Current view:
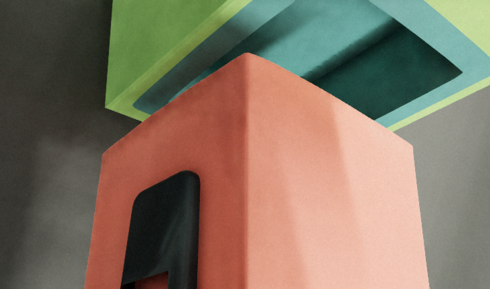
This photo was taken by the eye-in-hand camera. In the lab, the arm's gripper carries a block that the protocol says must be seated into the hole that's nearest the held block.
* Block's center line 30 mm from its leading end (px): (253, 250)
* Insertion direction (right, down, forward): [-0.07, -0.87, 0.49]
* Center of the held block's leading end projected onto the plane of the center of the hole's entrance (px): (247, 93)
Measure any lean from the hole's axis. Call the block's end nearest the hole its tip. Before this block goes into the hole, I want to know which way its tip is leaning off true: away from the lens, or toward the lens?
Away from the lens
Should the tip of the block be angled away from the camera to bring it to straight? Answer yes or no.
no
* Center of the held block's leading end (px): (252, 148)
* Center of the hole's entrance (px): (313, 88)
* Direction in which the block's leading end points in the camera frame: [0.01, -0.86, 0.51]
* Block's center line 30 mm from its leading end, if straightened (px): (262, 251)
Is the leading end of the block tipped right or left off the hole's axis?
Right
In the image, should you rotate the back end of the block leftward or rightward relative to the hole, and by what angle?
Rightward, 4°
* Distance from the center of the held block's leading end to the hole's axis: 20.2 mm
